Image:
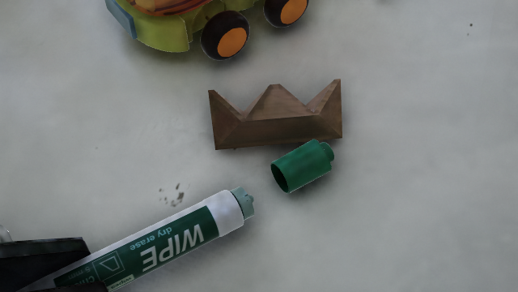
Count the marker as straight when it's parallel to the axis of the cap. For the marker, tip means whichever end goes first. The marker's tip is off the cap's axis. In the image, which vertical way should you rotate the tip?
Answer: Up
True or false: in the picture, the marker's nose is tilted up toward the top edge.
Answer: False
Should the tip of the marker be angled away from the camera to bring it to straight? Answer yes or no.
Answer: no
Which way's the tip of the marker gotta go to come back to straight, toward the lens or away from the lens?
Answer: Toward
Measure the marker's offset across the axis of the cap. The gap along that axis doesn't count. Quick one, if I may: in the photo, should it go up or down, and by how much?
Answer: Up, 1.8 mm
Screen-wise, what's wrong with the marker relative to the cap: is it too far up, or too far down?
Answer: It's too far down on the screen.
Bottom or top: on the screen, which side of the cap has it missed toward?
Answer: bottom
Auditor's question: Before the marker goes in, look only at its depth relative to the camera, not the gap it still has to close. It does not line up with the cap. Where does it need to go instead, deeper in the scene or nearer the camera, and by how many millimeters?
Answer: Deeper in the scene, 4.2 mm
